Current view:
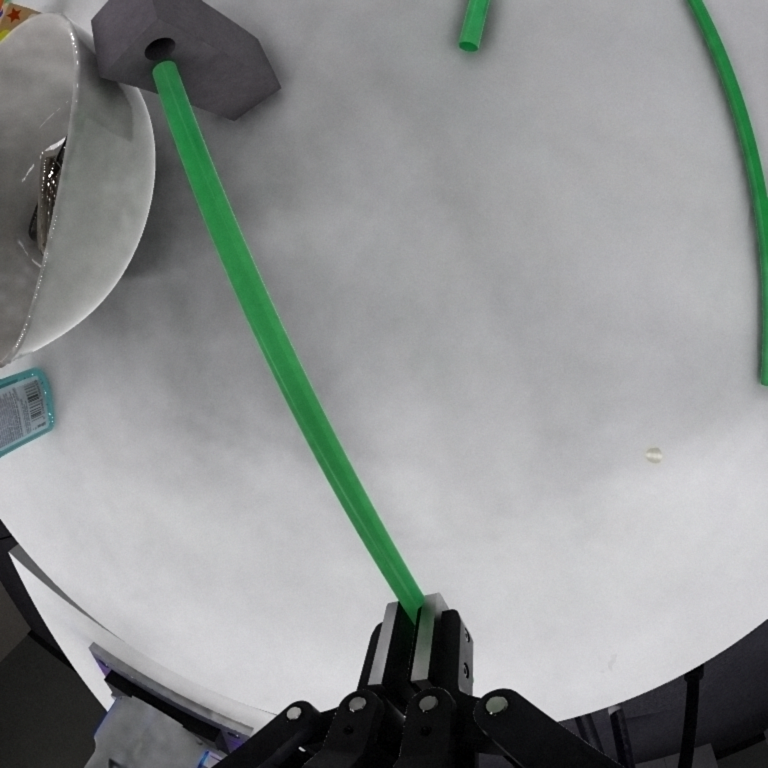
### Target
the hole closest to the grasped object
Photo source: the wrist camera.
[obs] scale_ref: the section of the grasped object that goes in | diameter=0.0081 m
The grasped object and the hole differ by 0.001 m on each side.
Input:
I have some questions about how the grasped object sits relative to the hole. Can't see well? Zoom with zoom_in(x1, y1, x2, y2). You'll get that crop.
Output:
zoom_in(110, 0, 250, 140)
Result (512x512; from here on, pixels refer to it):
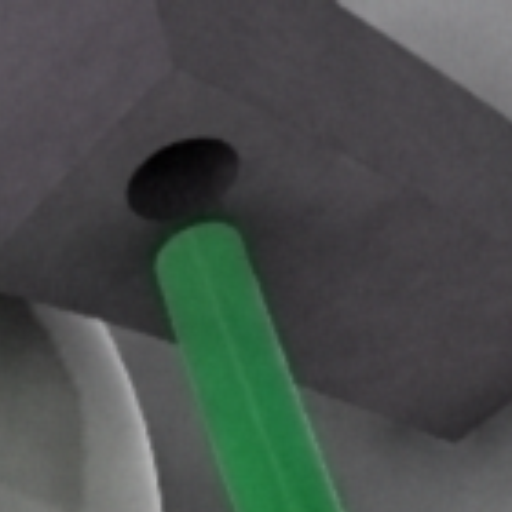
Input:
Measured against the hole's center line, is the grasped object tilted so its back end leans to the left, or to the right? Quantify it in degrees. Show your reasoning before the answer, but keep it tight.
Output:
Leading end at (198, 254)
30 mm back along its center line: (277, 479)
If it were straight, that would be at (275, 485)
The difference has a component of 3.9 px to the right
At about 12.29 px/mm, that's 3.9 / 12.29 = 0.3 mm
Its back end leans asin(0.3 / 30) = 1° that way, so its leading end points to the left
=> Right, 1°
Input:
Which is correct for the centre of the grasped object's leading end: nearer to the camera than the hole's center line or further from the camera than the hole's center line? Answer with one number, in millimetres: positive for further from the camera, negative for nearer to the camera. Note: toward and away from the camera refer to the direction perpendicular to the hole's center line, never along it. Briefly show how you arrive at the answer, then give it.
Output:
Leading end at (198, 254), hole at (182, 180)
Gap along the axis ≈ 2.1 mm
Pushed straight in, it lands at (194, 240)
Its miss has a component of 60.5 px further from the camera
Scale that way ≈ 7.01 px/mm
Offset = 60.5 / 7.01 = 8.6 mm
=> 8.6
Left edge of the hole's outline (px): (127, 203)
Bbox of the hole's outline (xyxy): [126, 137, 239, 221]
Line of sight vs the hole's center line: 44°
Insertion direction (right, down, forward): [-0.40, -0.90, -0.20]
